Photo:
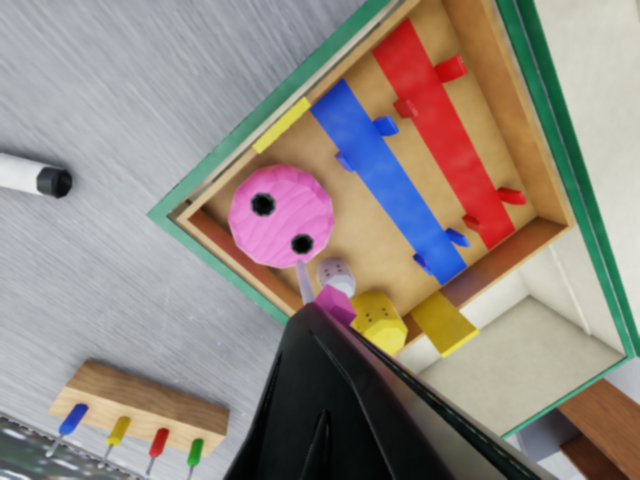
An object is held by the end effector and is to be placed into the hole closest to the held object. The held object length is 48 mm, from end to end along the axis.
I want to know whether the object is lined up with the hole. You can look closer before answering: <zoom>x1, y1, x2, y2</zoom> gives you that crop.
<zoom>260, 220, 360, 320</zoom>
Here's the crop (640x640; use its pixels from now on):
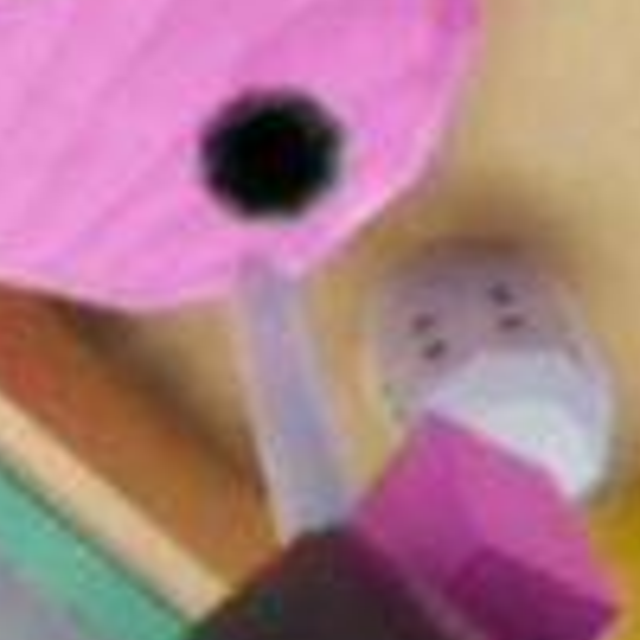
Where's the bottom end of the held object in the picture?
x=249, y=261
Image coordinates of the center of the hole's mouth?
x=271, y=156
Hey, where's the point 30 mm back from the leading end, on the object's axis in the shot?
x=319, y=525
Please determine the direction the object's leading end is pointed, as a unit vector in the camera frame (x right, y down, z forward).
[-0.19, -0.35, 0.92]
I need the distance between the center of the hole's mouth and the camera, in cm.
11.6 cm
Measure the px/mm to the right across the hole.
14.6
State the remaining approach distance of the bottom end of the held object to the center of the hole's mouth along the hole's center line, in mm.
8.3 mm
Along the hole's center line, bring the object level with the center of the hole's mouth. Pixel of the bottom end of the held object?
x=239, y=208
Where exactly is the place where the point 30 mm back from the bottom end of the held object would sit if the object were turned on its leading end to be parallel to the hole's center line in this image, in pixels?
x=301, y=539
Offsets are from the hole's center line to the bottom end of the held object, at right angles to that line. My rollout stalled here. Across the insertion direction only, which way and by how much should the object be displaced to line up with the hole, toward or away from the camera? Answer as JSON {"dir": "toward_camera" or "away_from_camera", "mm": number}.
{"dir": "toward_camera", "mm": 3.3}
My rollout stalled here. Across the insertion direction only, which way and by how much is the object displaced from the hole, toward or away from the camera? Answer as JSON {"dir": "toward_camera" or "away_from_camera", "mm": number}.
{"dir": "away_from_camera", "mm": 3.3}
